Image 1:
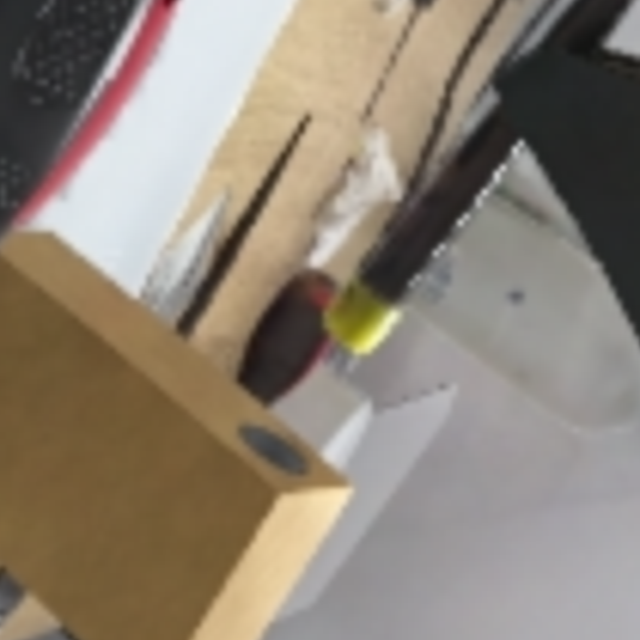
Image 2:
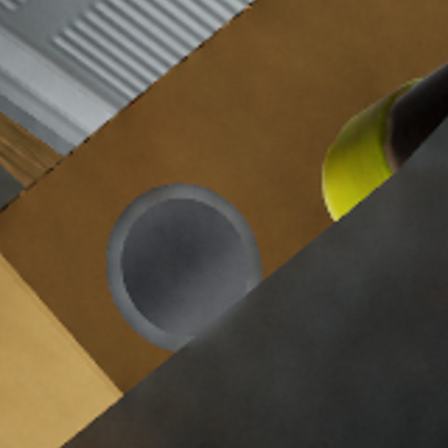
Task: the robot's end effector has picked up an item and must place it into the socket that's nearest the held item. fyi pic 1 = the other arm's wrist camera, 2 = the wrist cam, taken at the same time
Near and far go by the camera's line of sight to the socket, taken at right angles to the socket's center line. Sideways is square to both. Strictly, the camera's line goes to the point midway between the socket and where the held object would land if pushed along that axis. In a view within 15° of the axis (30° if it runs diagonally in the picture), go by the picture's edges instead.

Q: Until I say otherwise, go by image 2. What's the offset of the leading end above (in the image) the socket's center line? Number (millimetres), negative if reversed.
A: -3.2
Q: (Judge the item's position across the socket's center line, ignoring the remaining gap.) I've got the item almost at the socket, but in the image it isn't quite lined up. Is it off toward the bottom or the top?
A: bottom
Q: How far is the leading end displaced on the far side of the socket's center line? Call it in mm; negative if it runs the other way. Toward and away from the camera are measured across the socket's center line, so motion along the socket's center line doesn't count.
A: 1.6
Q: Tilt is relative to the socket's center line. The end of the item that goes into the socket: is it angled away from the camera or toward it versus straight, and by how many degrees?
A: Away from the camera, 9°
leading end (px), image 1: (344, 335)
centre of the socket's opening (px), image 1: (274, 449)
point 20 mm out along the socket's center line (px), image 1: (329, 356)
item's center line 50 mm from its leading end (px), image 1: (514, 118)
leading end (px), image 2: (374, 186)
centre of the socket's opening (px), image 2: (186, 265)
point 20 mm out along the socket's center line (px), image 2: (313, 178)
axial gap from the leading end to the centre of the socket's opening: 23.6 mm
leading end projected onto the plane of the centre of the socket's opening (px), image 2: (220, 287)
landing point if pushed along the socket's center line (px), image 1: (280, 444)
